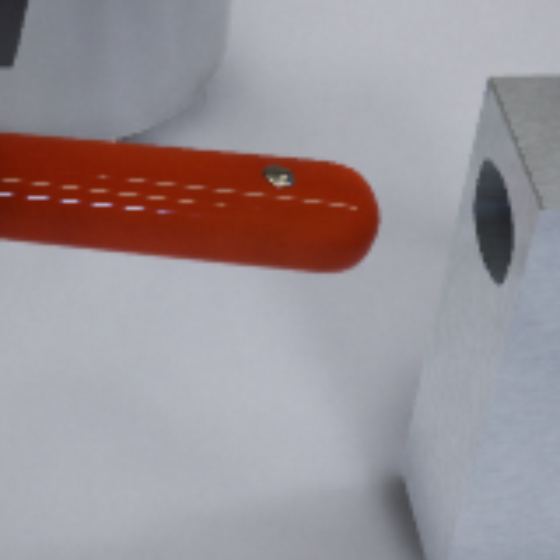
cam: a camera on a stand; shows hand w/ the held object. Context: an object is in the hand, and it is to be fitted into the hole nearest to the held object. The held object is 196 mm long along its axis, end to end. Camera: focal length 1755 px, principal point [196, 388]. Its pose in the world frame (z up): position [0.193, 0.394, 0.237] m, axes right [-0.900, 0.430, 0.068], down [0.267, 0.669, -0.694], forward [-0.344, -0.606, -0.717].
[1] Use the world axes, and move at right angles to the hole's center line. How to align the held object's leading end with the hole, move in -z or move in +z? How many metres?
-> +z, 0.0003 m

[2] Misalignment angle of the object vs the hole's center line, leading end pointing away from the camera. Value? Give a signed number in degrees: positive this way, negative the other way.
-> 6

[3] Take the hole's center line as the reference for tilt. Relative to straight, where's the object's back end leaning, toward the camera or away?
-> It's leaning toward the camera.

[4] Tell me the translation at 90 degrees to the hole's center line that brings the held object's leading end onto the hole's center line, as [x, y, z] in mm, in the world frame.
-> [0.3, 1.0, 0.3]

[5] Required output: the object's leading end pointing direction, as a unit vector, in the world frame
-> [-0.94, 0.30, -0.16]

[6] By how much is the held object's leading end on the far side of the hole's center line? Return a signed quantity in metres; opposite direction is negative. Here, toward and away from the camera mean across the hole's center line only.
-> 0.0010

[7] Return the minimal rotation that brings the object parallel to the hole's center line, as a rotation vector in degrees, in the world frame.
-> [3, 9, -1]

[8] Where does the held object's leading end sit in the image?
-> [376, 221]

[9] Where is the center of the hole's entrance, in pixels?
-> [493, 221]

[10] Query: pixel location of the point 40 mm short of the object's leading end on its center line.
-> [109, 197]

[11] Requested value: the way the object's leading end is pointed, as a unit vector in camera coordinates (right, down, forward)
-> [0.97, 0.06, 0.25]

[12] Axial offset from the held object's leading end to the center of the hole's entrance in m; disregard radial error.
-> 0.0174 m

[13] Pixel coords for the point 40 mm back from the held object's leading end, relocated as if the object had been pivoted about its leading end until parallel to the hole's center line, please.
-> [104, 229]

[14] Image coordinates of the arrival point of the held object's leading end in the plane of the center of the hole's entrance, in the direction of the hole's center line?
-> [490, 218]

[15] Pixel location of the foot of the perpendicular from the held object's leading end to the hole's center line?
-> [377, 224]

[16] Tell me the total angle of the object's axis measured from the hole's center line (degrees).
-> 9 deg
